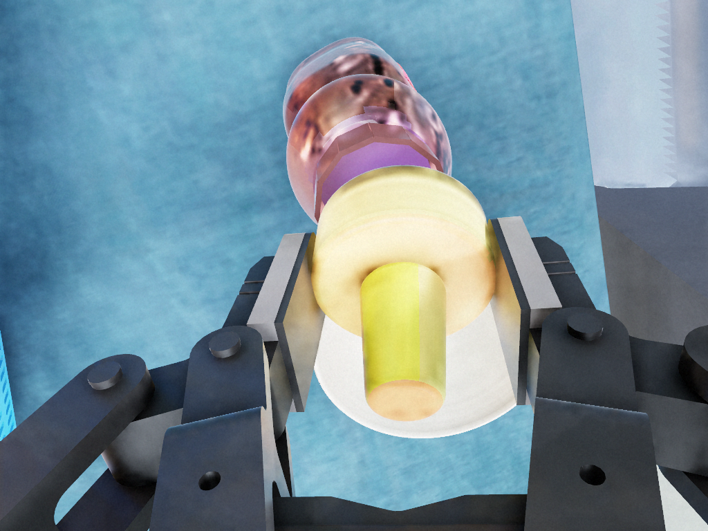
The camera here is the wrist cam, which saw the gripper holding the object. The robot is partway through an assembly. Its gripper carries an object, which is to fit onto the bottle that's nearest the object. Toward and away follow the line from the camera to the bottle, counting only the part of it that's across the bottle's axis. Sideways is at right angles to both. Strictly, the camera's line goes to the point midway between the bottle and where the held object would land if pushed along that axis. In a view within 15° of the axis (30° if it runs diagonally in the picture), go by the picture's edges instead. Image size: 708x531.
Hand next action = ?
Swing the object's rear end 12° right and 13° towards the camera, pivoting on its leading end. Move the object 2 mm left and 5 mm towards the camera. Then slide it straight on.
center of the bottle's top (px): (382, 204)
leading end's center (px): (401, 233)
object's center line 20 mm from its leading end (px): (402, 292)
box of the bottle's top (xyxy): [315, 137, 449, 265]
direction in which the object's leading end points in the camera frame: [0.05, -0.68, 0.73]
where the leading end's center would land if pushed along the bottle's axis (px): (396, 220)
